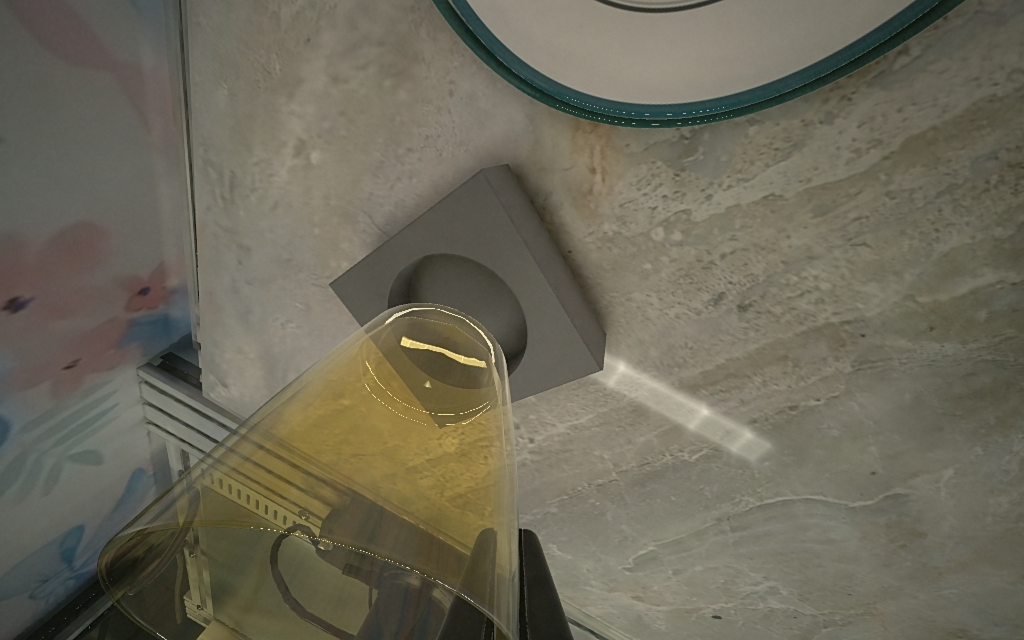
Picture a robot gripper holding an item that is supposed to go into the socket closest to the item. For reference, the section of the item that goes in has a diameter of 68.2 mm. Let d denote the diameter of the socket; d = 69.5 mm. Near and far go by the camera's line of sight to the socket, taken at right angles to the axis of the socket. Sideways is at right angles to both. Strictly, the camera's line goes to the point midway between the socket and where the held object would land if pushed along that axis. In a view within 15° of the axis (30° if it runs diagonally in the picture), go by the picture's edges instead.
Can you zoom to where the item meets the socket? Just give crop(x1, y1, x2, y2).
crop(0, 40, 600, 640)
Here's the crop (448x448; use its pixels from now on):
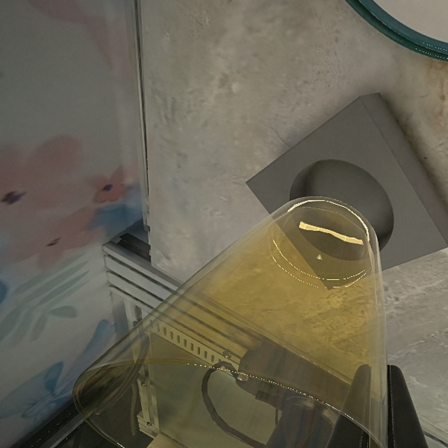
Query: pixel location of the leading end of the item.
(324,243)
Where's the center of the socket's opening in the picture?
(339,214)
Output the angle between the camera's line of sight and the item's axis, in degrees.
41°
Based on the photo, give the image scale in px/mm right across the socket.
1.6
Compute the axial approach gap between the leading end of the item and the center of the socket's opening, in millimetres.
22 mm
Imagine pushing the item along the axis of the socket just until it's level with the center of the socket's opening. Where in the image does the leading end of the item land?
(340,224)
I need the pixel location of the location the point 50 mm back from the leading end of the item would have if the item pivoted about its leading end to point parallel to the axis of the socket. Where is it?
(267,309)
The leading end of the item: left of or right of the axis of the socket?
Right
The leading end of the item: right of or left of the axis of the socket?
Right
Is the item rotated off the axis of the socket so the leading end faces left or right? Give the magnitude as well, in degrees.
Left, 11°
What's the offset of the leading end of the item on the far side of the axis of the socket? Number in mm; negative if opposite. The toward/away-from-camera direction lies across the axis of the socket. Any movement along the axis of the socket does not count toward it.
6
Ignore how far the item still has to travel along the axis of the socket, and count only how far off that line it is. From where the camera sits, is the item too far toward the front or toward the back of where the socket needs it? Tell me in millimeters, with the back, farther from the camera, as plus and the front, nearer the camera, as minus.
+6 mm
